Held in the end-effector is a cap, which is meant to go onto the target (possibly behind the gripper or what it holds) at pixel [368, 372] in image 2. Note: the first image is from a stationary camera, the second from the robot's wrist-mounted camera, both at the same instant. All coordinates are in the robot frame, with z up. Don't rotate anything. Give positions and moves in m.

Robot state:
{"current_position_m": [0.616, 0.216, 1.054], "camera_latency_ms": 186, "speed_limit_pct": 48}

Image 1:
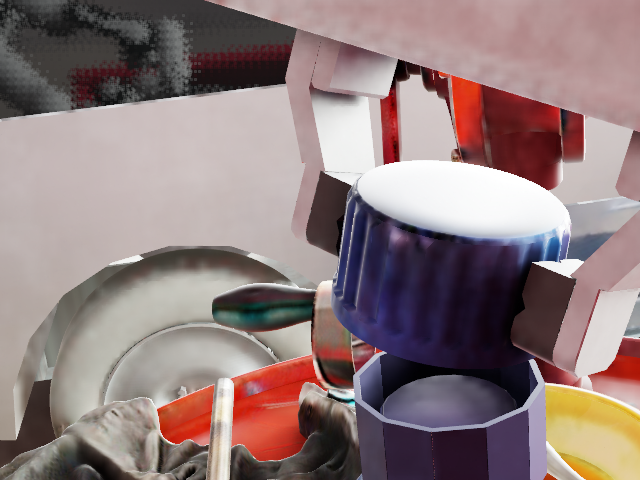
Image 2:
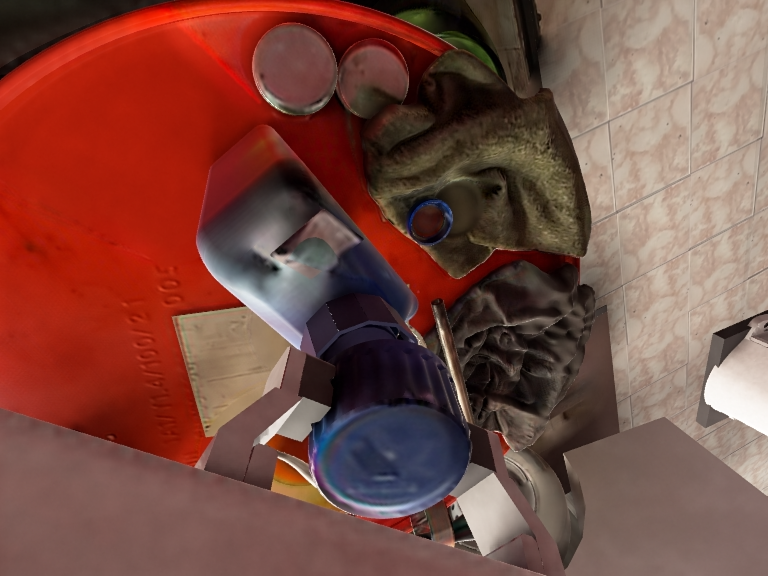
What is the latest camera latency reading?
186 ms
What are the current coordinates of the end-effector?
[0.616, 0.216, 1.054]
